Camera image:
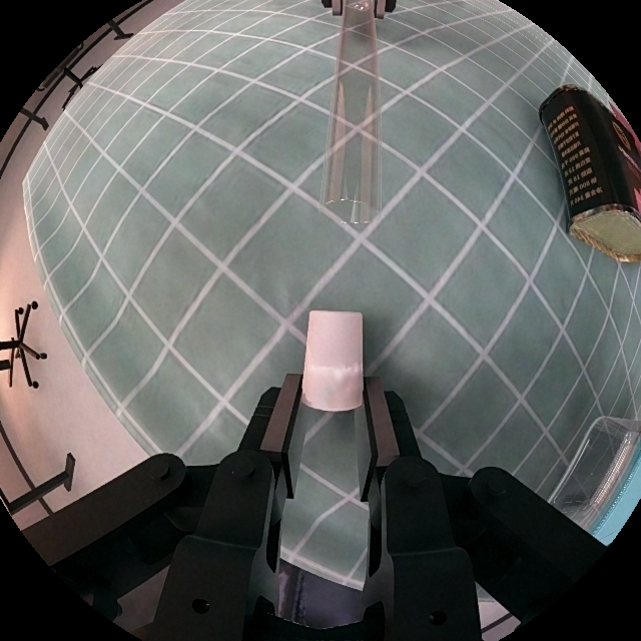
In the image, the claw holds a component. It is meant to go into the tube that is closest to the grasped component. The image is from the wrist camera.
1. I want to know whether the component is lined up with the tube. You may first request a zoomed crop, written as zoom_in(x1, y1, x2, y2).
zoom_in(180, 120, 490, 430)
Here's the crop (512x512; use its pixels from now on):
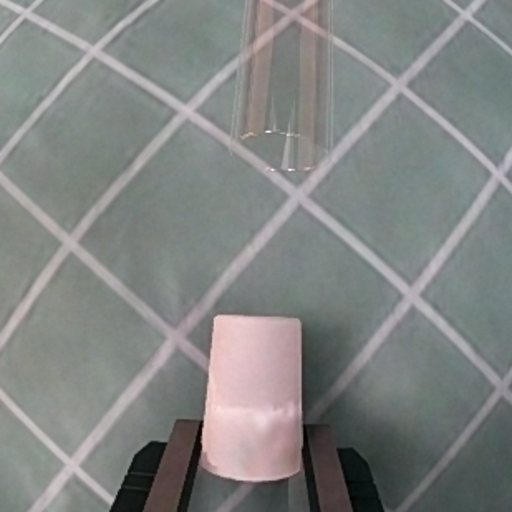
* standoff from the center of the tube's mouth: 31 mm
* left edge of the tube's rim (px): (233, 152)
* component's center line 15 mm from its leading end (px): (254, 397)
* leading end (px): (257, 316)
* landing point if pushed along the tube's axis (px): (270, 155)
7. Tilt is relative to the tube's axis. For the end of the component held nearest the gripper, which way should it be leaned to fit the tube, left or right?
left
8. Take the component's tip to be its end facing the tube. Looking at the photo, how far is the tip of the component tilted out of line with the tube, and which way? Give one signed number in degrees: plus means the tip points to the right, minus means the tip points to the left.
-3°
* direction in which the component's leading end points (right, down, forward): [0.04, -1.00, -0.02]
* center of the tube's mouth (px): (280, 155)
